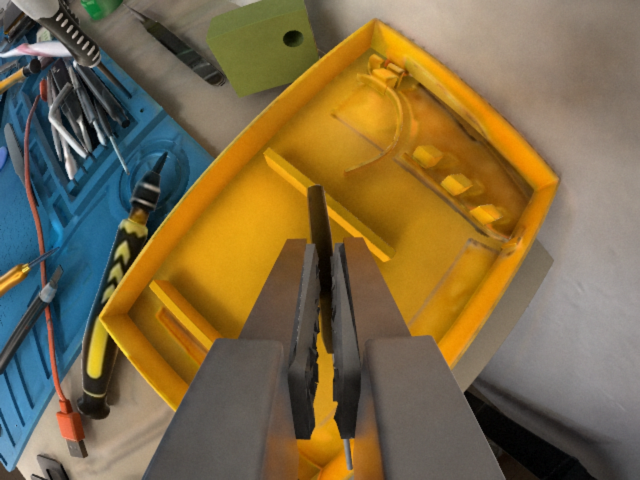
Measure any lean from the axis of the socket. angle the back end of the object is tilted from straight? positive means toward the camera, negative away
-11°
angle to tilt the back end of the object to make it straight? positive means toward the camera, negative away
+11°
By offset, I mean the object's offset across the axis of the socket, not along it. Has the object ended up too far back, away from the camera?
Yes
